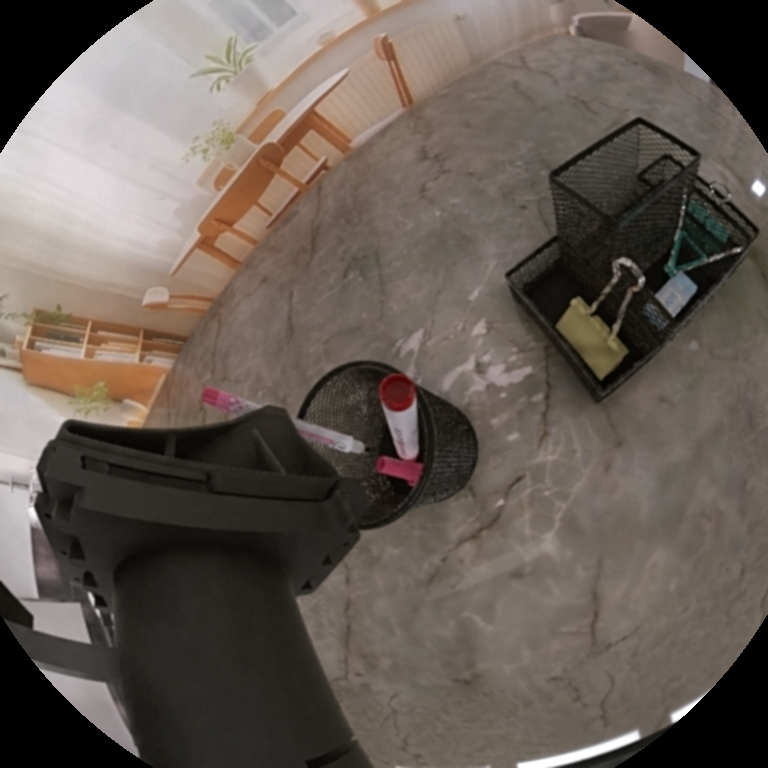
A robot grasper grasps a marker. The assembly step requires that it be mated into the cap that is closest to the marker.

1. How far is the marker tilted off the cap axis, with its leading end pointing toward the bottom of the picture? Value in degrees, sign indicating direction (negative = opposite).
1
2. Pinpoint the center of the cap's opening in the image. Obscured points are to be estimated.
(380, 464)
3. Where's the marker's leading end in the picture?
(370, 451)
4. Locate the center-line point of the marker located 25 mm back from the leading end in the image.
(335, 440)
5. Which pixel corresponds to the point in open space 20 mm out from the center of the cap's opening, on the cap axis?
(353, 457)
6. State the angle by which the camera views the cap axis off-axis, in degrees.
60
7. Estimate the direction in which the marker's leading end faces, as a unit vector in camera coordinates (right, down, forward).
[0.84, 0.35, 0.41]
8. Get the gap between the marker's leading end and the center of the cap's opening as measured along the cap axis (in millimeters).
9
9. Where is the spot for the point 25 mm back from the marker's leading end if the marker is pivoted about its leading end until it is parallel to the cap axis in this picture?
(335, 441)
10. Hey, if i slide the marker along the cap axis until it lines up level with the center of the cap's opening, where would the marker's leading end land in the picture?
(383, 454)
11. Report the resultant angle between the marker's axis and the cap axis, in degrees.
2
